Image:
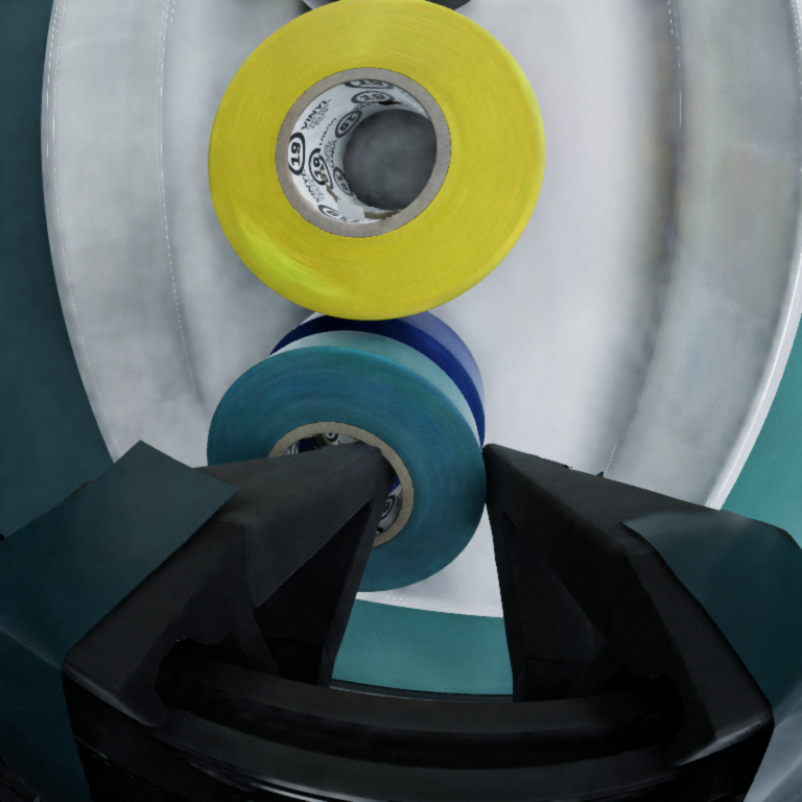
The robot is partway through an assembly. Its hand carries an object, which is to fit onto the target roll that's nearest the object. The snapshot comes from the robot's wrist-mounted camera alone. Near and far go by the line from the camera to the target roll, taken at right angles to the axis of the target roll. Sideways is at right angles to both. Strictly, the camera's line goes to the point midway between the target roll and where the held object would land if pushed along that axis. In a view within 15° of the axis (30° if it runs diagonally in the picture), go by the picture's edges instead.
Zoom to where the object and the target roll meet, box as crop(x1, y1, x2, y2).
crop(190, 190, 600, 600)
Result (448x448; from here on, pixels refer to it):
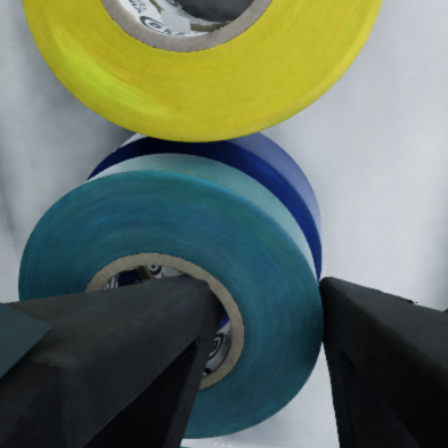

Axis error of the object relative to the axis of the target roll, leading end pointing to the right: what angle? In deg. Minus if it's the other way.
-1

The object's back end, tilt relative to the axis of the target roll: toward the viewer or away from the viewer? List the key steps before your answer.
Leading end at (176, 291)
10 mm back along its center line: (168, 310)
If it were straight, that would be at (165, 315)
The difference has a component of 4.9 px toward the viewer
At about 2.93 px/mm, that's 4.9 / 2.93 = 1.7 mm
Its back end leans asin(1.7 / 10) = 10° that way, so its leading end points away from the viewer
Final answer: Toward

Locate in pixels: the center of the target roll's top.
(189, 260)

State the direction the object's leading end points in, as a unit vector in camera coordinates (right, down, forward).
[0.09, -0.35, 0.93]

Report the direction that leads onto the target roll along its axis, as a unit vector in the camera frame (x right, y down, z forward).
[0.18, -0.48, 0.86]

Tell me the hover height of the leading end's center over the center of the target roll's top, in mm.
15.0 mm

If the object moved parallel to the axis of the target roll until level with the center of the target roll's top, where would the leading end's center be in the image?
(190, 260)
